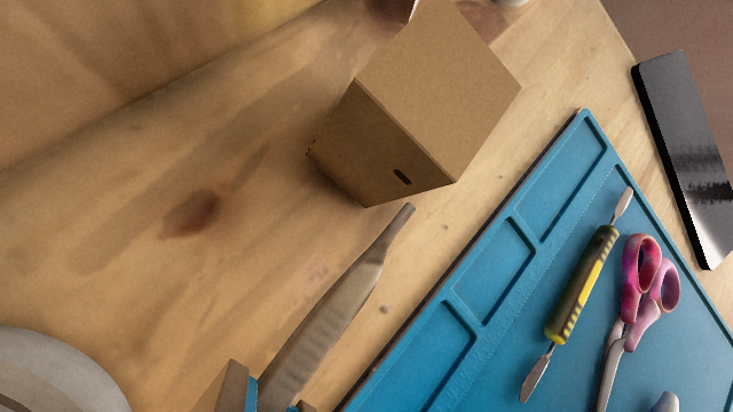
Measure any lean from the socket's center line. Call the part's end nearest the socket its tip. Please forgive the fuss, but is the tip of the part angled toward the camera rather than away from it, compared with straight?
Yes

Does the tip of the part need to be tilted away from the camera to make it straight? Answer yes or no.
yes

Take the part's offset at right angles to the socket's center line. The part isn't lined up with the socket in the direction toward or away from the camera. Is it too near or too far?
Too far

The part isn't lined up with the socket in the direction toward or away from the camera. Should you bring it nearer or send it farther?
Nearer

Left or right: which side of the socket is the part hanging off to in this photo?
right
